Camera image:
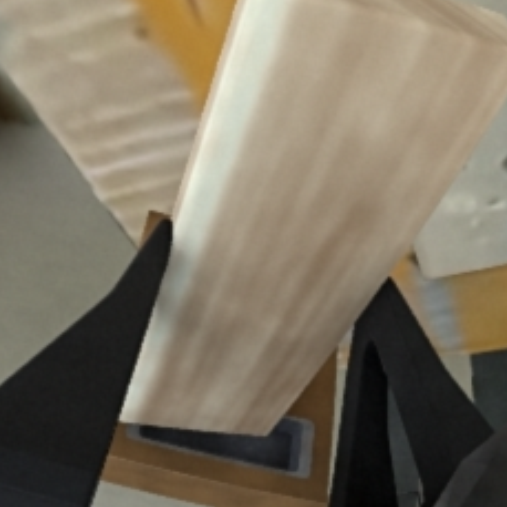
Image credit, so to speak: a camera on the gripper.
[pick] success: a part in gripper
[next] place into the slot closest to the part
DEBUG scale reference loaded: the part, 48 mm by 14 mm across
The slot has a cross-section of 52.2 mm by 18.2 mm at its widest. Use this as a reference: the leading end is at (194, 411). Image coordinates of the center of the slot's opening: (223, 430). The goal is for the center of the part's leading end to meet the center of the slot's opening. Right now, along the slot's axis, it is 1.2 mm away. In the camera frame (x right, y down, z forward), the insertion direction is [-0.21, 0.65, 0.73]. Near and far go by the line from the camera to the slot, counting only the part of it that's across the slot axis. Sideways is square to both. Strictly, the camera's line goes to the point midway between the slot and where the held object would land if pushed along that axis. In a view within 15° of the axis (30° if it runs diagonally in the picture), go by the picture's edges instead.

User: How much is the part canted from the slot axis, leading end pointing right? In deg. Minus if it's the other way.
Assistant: +1.1

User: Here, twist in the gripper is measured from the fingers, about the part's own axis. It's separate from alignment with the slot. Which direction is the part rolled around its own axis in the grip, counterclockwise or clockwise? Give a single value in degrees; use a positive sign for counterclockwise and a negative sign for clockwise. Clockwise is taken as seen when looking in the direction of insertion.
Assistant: +8.4

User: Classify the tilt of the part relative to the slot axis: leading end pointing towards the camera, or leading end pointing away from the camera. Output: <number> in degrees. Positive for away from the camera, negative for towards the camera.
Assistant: -1.5

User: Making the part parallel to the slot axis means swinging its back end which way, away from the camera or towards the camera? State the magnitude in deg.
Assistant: 1.5° towards

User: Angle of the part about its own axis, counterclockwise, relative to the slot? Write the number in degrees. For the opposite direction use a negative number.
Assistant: +8.7

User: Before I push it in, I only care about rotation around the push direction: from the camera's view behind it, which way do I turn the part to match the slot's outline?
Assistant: Clockwise
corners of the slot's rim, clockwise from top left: (149, 385), (303, 422), (298, 473), (137, 436)
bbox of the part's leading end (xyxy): [116, 382, 267, 437]
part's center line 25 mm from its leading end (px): (213, 375)
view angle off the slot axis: 26.5°
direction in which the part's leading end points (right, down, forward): [-0.21, 0.68, 0.71]
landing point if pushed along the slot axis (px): (193, 412)
